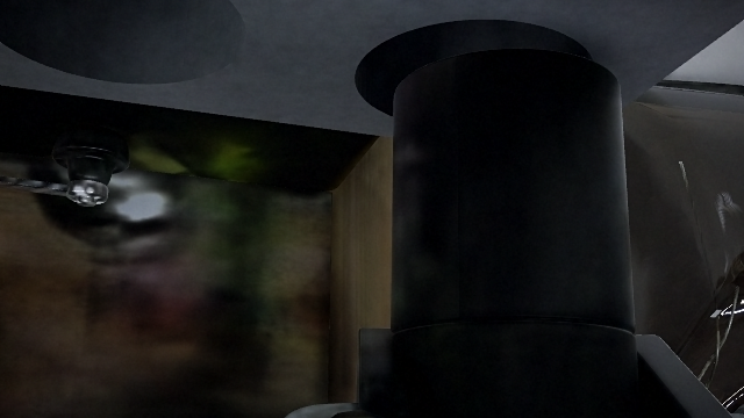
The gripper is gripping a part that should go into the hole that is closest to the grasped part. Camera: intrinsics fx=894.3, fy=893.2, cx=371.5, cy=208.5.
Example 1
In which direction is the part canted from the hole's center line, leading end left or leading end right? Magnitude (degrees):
Right, 1°

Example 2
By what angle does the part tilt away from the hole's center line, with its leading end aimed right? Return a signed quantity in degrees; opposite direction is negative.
1

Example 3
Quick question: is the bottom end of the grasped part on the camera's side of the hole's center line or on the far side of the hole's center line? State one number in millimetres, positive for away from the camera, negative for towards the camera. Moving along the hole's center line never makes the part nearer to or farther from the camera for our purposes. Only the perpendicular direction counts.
-0.6

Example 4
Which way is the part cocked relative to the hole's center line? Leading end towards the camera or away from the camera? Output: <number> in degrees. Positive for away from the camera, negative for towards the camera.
-3

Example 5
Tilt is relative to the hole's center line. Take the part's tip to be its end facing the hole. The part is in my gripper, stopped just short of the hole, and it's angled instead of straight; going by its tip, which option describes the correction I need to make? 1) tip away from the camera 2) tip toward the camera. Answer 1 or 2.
1

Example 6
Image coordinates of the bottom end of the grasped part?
(505, 95)

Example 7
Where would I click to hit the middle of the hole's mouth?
(473, 80)

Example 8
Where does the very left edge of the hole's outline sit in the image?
(355, 86)

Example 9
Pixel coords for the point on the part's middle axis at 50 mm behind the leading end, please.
(511, 357)

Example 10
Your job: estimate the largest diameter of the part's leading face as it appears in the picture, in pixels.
227 px

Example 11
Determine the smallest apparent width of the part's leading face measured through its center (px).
87 px

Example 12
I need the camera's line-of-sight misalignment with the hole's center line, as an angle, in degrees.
63°

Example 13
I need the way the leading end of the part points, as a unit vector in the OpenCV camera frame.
[0.02, -0.96, 0.27]

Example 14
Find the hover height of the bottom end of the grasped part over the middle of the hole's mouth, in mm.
3.9 mm

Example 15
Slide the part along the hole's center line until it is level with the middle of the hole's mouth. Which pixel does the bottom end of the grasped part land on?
(504, 77)
